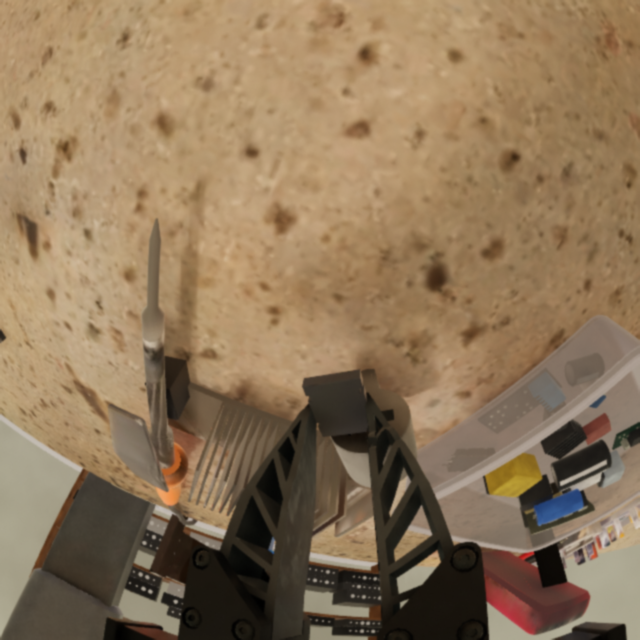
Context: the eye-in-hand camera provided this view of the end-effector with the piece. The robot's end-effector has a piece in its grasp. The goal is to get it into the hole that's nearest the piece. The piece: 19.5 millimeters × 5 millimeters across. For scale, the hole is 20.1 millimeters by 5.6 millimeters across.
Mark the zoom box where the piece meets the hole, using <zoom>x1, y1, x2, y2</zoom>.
<zoom>290, 330, 440, 480</zoom>
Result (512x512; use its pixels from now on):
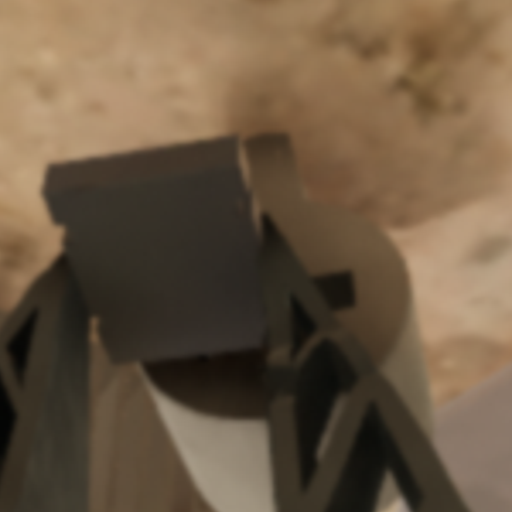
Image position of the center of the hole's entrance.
(267, 302)
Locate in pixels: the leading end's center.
(202, 358)
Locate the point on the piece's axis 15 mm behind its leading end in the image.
(171, 263)
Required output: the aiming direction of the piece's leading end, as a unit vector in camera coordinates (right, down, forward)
[0.26, 0.86, 0.43]
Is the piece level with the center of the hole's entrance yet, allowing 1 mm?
yes
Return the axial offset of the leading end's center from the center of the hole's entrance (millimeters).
0
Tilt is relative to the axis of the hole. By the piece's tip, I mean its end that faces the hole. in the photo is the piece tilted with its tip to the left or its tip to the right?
left
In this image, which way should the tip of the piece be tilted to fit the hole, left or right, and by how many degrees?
Right, 3 degrees
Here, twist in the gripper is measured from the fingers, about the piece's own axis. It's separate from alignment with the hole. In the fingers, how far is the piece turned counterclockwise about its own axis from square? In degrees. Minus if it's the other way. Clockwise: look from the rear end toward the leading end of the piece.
0
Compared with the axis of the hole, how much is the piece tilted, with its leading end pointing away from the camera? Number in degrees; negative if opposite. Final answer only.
-5
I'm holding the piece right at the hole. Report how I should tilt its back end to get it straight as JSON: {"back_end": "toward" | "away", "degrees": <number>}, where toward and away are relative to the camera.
{"back_end": "toward", "degrees": 5}
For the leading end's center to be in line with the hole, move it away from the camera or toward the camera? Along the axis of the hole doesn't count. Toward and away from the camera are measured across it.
away
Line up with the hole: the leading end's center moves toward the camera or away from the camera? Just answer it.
away
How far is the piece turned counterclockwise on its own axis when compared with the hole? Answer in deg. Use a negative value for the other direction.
1
